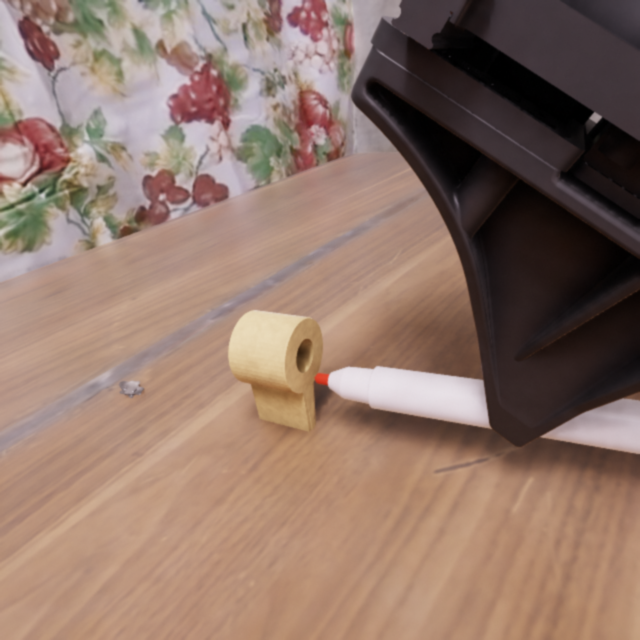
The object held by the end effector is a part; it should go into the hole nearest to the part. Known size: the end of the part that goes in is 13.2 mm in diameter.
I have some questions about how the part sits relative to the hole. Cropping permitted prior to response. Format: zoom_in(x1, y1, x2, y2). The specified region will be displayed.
zoom_in(290, 290, 470, 470)
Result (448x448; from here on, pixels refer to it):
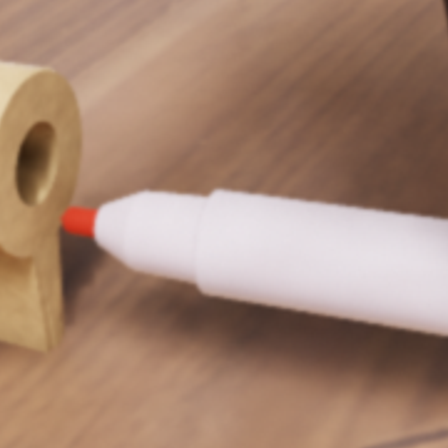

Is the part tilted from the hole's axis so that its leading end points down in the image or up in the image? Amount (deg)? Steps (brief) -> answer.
Leading end at (59, 217)
50 mm back along its center line: (356, 264)
If it were straight, that would be at (353, 276)
The difference has a component of 12.4 px up in the image
At about 6.77 px/mm, that's 12.4 / 6.77 = 1.8 mm
Its rear end leans asin(1.8 / 50) = 2° that way, so its leading end points down in the image
Answer: Down, 2 degrees

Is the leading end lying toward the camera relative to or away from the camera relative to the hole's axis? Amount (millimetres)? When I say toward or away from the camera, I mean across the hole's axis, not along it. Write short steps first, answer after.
Leading end at (59, 217), hole at (37, 163)
Gap along the axis ≈ 3.3 mm
Pushed straight in, it lands at (42, 214)
Its miss has a component of 14.2 px away from the camera
Scale that way ≈ 2.81 px/mm
Offset = 14.2 / 2.81 = 5.1 mm
Answer: Away, 5.1 mm

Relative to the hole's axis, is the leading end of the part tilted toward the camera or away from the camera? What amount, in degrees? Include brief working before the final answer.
Leading end at (59, 217)
50 mm back along its center line: (356, 264)
If it were straight, that would be at (353, 276)
The difference has a component of 1.2 px away from the camera
At about 1.53 px/mm, that's 1.2 / 1.53 = 0.8 mm
Its rear end leans asin(0.8 / 50) = 1° that way, so its leading end points toward the camera
Answer: Toward, 1 degree

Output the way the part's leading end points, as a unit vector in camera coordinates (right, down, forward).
[-0.89, -0.08, 0.44]
